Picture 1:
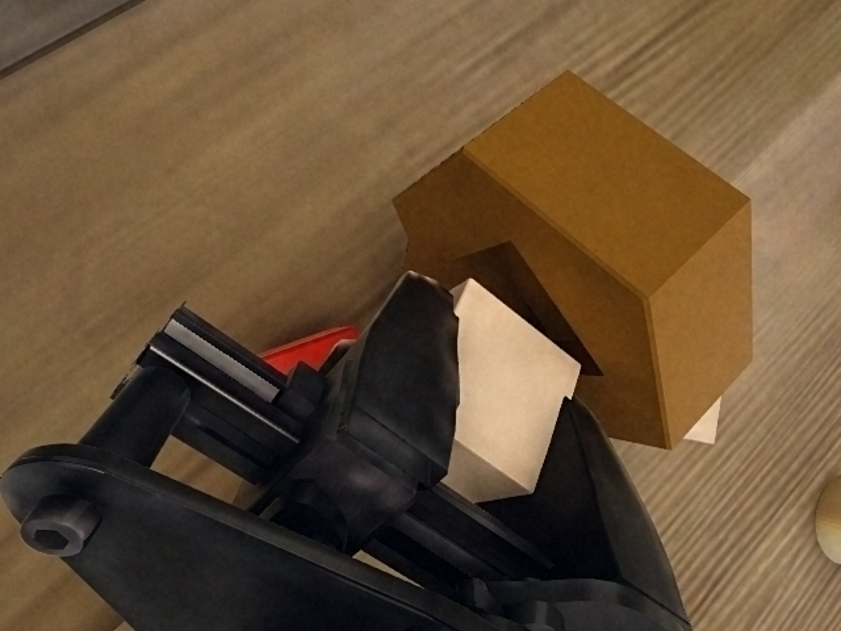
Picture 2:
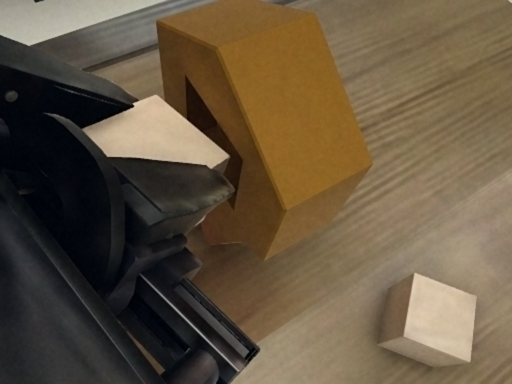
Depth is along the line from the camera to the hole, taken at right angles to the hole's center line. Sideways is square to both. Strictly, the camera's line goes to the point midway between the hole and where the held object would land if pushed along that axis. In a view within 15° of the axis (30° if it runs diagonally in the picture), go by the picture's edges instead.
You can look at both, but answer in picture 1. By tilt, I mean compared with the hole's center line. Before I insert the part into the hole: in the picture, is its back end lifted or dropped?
Dropped
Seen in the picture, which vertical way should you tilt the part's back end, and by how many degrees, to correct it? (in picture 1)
Up, 21°
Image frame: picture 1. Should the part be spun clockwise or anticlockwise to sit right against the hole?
clockwise
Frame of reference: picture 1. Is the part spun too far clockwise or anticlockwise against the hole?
anticlockwise
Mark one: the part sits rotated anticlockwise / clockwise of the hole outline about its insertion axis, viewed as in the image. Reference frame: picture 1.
anticlockwise
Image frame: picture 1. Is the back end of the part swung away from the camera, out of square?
No
